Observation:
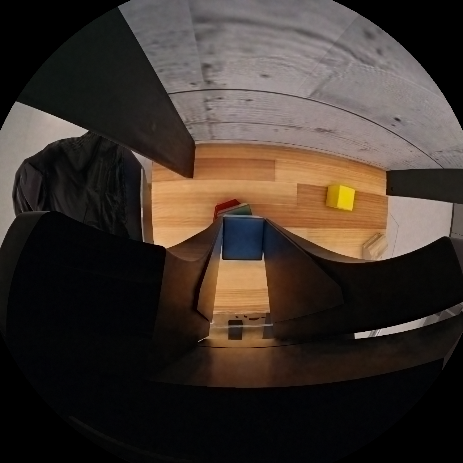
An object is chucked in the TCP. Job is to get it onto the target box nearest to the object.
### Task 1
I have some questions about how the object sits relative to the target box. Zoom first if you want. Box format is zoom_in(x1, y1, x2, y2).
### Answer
zoom_in(170, 170, 280, 280)
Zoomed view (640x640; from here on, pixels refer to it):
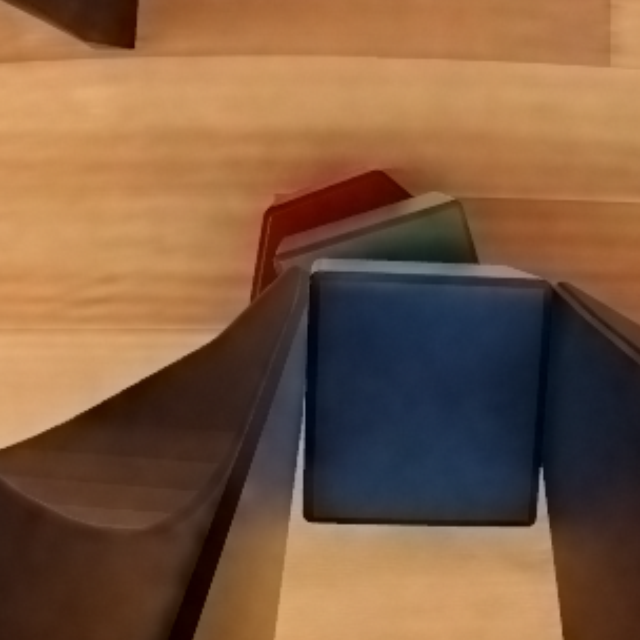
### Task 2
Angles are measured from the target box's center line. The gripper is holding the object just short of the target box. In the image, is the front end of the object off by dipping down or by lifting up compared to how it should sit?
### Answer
down
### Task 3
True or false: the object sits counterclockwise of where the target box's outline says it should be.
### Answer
False.
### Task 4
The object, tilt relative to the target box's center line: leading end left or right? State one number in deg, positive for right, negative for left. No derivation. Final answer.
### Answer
0
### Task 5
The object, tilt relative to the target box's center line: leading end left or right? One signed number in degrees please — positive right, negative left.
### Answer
0
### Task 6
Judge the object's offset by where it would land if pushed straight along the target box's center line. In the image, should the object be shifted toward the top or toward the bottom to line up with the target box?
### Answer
Toward the top
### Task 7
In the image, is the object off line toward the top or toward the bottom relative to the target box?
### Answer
Toward the bottom
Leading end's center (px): (408, 367)
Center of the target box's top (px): (394, 319)
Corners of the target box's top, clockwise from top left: (269, 256), (462, 196), (514, 381), (329, 438)
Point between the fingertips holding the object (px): (416, 298)
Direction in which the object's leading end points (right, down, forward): [-0.03, -0.15, 0.99]
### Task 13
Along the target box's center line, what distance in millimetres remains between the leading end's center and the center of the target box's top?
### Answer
Unclear when looking along the axis: probably 0 to 10 mm. A look from the side would help.
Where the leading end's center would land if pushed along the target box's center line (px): (405, 359)
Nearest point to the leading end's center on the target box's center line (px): (397, 326)
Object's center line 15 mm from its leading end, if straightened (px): (418, 392)
